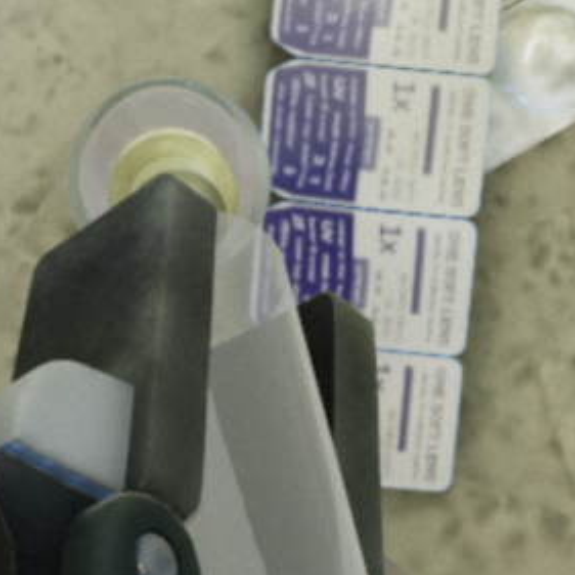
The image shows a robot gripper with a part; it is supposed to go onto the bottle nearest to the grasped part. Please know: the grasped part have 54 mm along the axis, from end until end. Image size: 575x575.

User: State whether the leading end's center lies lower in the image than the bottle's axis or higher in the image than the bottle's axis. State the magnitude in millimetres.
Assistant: Lower, 6 mm

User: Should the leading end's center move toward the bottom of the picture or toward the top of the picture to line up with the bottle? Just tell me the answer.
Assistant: Up

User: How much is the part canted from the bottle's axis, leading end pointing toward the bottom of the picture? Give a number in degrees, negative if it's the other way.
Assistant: -30

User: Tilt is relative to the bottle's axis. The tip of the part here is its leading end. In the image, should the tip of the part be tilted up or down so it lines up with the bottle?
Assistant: down

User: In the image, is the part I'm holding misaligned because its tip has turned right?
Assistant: No

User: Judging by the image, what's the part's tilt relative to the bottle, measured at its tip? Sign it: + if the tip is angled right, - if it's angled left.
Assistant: -5°
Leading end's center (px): (192, 284)
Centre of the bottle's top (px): (177, 219)
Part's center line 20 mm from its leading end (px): (214, 411)
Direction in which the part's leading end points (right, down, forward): [-0.13, -0.53, 0.84]
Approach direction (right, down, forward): [-0.06, -0.04, 1.00]
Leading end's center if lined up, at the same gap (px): (178, 229)
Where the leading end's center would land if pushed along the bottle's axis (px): (190, 271)
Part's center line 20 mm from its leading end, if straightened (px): (198, 319)
